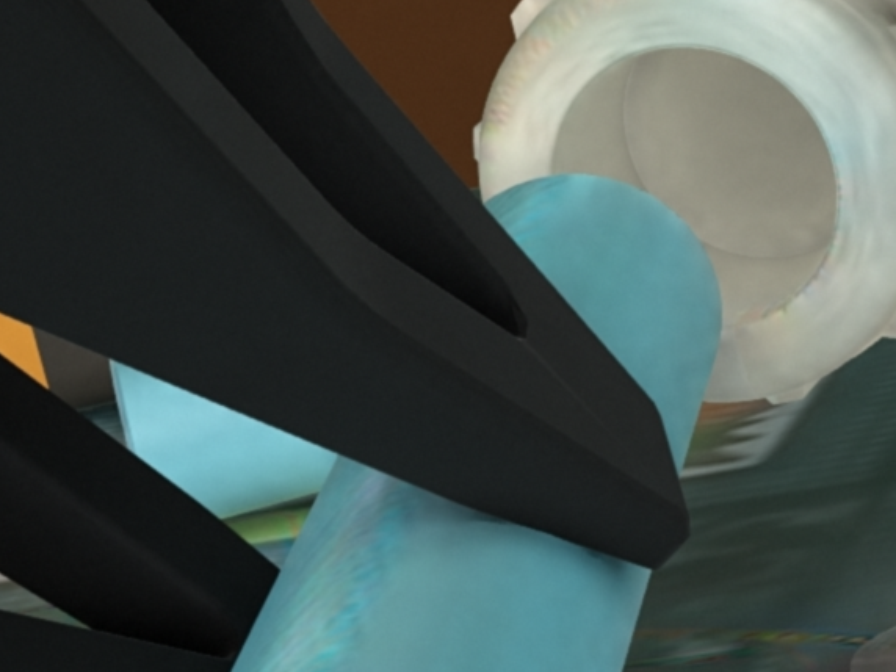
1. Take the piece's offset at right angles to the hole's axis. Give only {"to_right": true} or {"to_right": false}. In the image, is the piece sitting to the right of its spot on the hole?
{"to_right": false}
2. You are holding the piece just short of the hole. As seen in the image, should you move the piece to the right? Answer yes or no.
Yes
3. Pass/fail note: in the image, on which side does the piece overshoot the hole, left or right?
Left
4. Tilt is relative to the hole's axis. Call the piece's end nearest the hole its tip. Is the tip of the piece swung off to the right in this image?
No.
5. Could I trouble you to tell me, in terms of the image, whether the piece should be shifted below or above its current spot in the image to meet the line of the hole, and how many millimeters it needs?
Above, 4.4 mm
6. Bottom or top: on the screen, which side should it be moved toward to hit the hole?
top
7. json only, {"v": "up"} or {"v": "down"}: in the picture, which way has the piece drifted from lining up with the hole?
{"v": "down"}
